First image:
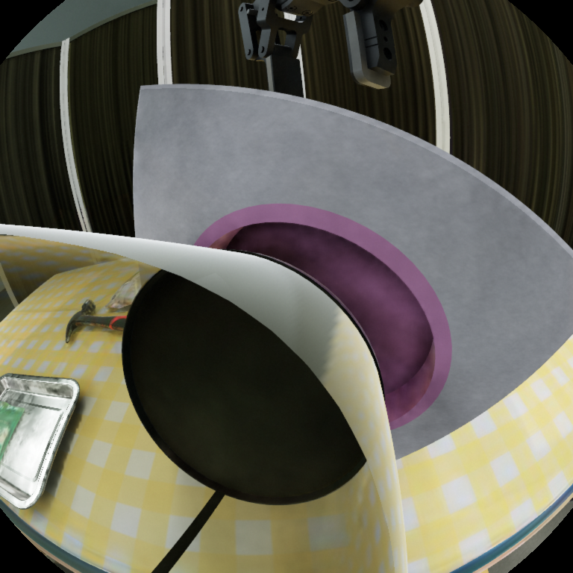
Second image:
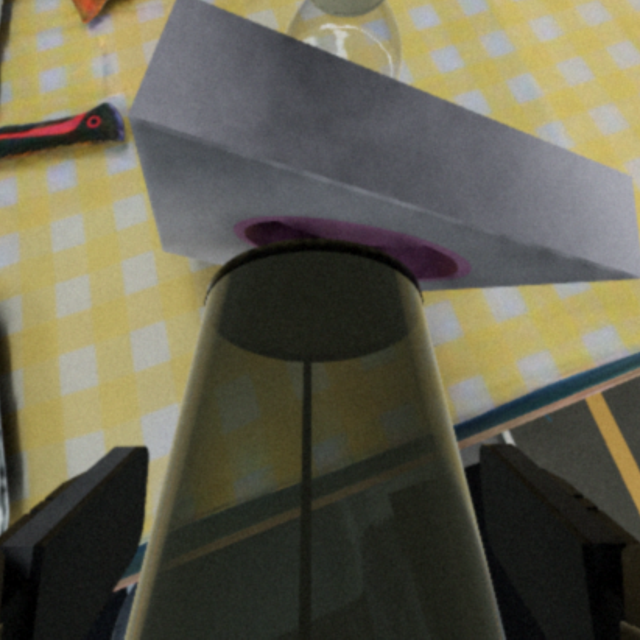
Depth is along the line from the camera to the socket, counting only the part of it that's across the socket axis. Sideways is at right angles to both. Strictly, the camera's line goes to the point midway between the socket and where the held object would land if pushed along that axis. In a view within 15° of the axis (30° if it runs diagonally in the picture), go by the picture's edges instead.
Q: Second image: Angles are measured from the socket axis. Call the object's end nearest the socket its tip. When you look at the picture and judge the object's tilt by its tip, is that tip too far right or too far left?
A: The tip is too far left.
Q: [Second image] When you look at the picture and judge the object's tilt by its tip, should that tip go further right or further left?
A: The tip should go further right.
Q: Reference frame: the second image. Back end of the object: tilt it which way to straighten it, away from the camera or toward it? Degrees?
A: Away from the camera, 26.6°
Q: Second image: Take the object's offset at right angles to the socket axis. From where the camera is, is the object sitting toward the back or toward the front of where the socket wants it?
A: back
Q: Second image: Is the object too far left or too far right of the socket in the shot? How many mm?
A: Left, 9.6 mm
